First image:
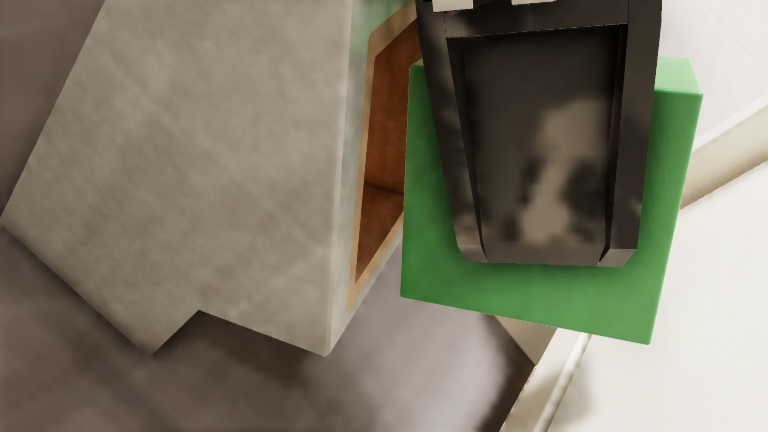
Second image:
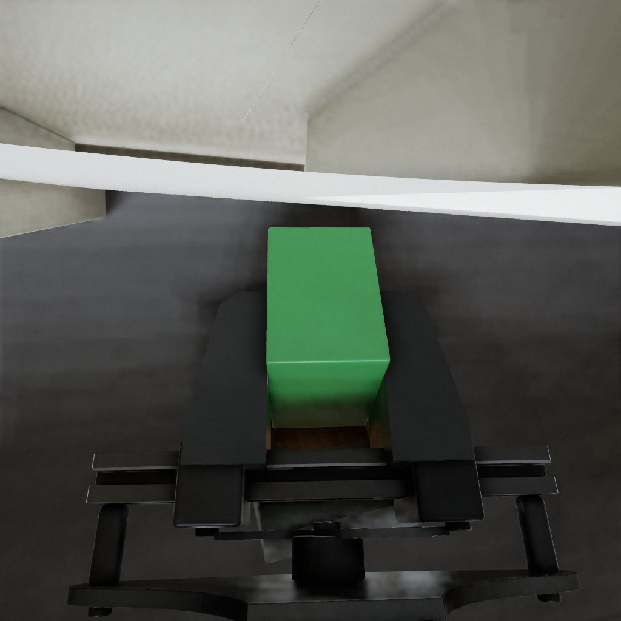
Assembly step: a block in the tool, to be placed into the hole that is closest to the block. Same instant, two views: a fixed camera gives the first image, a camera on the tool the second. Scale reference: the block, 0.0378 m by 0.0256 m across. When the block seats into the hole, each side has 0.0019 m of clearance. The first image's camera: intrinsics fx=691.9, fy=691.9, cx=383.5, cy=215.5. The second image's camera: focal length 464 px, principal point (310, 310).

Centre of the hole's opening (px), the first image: (397, 141)
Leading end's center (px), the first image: (426, 164)
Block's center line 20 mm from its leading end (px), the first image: (546, 180)
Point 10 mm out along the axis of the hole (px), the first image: (453, 157)
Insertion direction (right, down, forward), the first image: [-0.93, -0.29, 0.24]
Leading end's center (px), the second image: (315, 365)
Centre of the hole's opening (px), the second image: (314, 383)
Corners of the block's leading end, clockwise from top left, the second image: (272, 312), (352, 311), (365, 426), (272, 428)
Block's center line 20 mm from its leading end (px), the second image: (319, 330)
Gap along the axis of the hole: 6 mm
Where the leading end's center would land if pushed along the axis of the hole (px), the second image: (314, 376)
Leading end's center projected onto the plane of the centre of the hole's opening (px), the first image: (394, 155)
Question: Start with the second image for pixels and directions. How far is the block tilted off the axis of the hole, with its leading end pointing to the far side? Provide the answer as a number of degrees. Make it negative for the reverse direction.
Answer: 8
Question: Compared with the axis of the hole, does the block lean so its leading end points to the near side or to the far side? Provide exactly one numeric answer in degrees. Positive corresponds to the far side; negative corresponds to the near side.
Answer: 8
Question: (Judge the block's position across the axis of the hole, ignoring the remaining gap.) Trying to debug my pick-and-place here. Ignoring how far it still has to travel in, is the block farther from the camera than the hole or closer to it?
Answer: Farther
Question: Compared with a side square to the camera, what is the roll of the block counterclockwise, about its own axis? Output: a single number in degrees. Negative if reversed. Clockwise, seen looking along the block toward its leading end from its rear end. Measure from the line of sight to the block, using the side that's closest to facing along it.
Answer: 8
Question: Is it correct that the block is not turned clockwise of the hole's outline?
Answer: No
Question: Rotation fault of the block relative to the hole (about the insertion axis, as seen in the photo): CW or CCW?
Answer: CW
